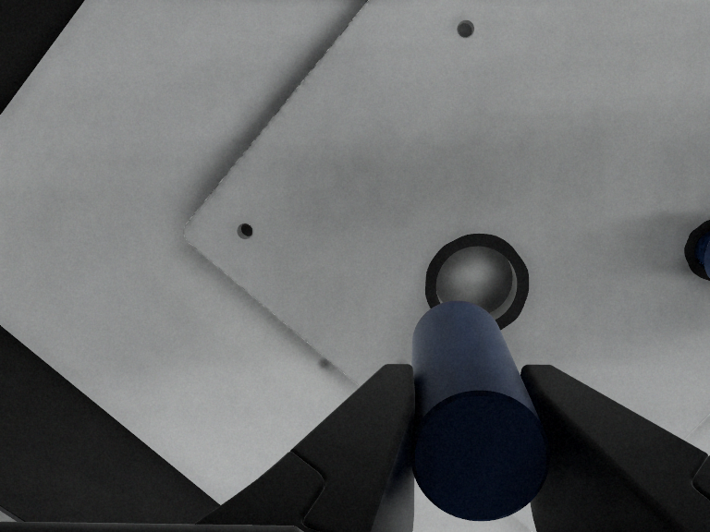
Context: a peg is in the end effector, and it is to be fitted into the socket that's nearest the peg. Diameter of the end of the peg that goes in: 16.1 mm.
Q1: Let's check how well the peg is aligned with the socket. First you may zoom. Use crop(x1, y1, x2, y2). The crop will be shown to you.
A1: crop(290, 182, 640, 532)
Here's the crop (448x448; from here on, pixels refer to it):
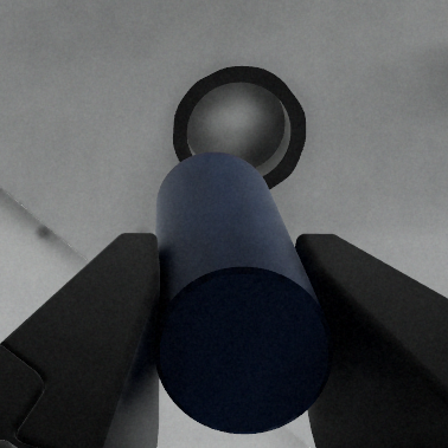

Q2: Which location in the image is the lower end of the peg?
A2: (213,207)

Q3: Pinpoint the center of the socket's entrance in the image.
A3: (239,133)

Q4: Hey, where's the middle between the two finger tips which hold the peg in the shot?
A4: (212,278)

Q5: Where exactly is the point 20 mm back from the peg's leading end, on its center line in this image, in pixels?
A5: (222,250)

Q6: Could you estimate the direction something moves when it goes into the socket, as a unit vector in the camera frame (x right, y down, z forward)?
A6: [0.06, -0.17, 0.98]

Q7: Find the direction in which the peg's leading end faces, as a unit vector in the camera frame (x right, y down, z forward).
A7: [0.08, -0.16, 0.98]

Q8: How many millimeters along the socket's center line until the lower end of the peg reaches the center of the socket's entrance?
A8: Hard to tell when looking along the axis: roughly 18 to 35 mm. A look from the side would help.

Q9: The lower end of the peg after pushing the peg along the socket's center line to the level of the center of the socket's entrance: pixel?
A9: (202,162)

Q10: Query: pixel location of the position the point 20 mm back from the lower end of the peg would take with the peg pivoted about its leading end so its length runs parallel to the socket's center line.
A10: (224,253)

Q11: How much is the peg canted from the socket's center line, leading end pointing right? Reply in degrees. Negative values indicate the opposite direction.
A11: 1

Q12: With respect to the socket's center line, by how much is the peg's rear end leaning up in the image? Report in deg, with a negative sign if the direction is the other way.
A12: 1

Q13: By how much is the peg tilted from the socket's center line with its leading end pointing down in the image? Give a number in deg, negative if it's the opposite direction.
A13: 1

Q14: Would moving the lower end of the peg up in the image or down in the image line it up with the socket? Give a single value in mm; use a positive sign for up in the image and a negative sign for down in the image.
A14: 5.1

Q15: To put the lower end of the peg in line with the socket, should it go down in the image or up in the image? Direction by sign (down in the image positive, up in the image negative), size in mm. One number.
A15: -5.1
